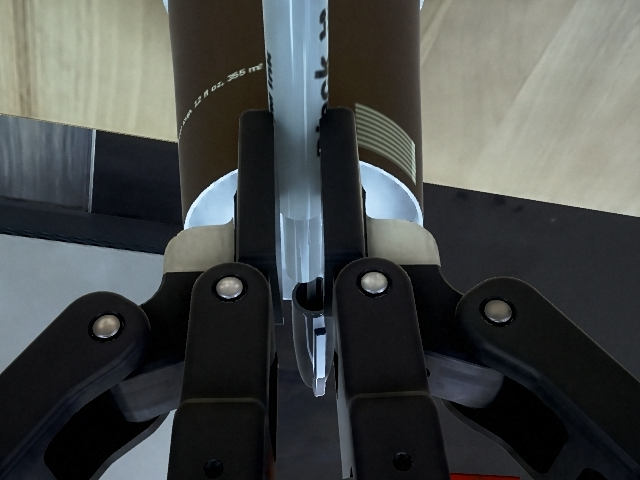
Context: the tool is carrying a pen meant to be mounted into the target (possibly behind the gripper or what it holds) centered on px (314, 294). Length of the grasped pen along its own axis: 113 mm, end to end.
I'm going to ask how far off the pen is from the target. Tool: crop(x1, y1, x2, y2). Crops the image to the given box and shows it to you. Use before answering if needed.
crop(190, 170, 390, 370)
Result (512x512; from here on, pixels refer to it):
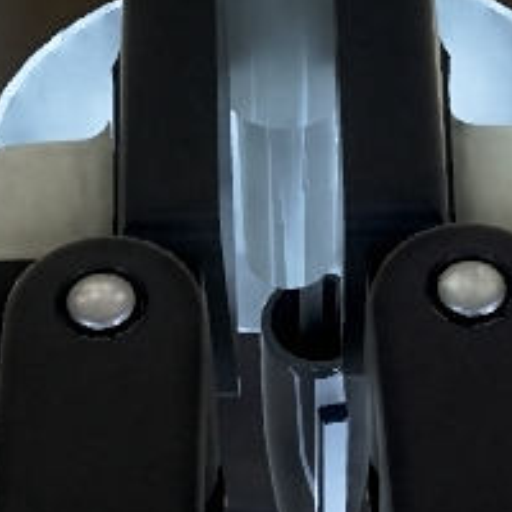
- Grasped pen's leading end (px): (289, 250)
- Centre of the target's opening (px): (319, 319)
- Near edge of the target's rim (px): (319, 361)
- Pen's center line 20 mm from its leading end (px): (286, 123)
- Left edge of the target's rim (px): (269, 319)
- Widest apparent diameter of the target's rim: 99 px
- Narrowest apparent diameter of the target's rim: 82 px
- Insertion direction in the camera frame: [-0.01, 0.60, 0.80]
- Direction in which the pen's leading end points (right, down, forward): [0.00, 0.60, 0.80]
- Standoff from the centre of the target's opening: 14.7 mm
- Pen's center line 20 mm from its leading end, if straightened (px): (287, 122)
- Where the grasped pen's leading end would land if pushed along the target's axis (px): (291, 332)
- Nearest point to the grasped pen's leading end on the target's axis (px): (319, 237)
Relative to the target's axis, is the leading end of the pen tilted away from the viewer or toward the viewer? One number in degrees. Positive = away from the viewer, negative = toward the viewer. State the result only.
0
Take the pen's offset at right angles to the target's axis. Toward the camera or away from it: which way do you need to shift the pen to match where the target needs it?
Away
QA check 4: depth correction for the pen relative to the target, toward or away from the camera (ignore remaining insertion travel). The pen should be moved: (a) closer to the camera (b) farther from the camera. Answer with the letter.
b
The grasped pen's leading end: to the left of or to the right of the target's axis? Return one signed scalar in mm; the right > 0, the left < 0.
-2.9
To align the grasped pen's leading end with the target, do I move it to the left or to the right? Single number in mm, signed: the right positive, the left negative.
2.9
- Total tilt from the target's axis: 0°
